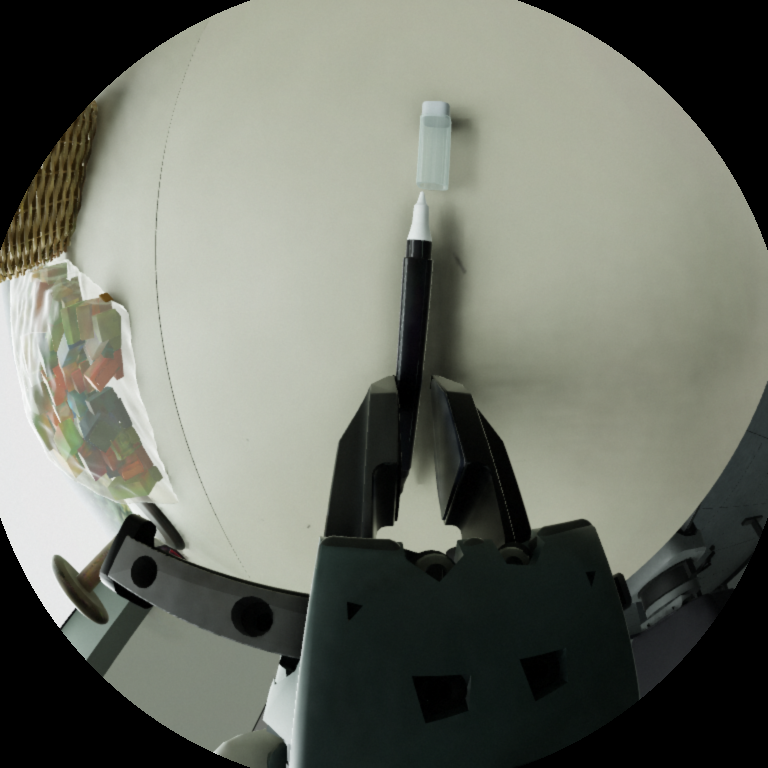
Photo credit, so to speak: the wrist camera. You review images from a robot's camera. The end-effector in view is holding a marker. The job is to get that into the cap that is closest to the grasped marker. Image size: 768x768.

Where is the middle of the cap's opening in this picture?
(432, 186)
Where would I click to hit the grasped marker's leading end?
(422, 191)
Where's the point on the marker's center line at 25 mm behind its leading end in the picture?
(418, 263)
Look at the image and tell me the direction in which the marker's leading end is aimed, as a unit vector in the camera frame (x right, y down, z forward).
[0.05, -0.91, -0.42]
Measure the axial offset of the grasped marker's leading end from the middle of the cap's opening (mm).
3
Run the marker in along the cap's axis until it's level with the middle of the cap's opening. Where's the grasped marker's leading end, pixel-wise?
(422, 183)
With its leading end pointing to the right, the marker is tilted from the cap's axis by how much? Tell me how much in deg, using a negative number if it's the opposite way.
-1
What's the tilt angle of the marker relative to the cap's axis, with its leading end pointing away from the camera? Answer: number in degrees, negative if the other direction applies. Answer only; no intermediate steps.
1
